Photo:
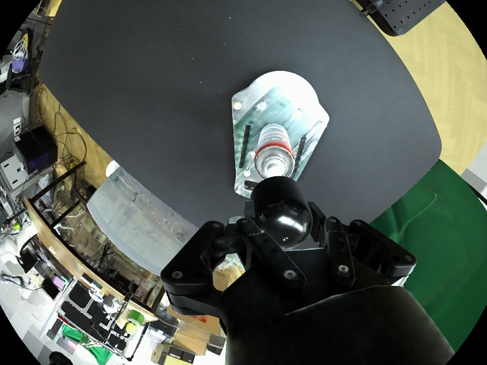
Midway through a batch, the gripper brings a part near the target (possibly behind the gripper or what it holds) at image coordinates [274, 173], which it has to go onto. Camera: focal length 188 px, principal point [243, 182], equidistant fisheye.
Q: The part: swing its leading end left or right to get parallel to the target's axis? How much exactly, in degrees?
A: 7 deg right
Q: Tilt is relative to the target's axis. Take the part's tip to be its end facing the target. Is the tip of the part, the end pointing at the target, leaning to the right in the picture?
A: No
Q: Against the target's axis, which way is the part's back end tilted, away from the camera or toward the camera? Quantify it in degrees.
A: 2 deg away
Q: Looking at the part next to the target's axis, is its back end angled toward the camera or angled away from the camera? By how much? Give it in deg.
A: 2 deg away
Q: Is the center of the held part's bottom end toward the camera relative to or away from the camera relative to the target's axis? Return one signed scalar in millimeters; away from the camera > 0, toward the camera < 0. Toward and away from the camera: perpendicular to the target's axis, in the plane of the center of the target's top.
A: 9
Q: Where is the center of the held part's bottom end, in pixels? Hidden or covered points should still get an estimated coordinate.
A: [276, 199]
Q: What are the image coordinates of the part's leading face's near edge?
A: [277, 175]
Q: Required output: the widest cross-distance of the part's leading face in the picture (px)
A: 54
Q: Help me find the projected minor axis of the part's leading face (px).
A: 43
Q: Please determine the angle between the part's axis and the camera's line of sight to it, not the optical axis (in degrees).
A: 36
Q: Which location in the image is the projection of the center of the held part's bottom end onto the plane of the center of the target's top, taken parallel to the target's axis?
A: [276, 180]
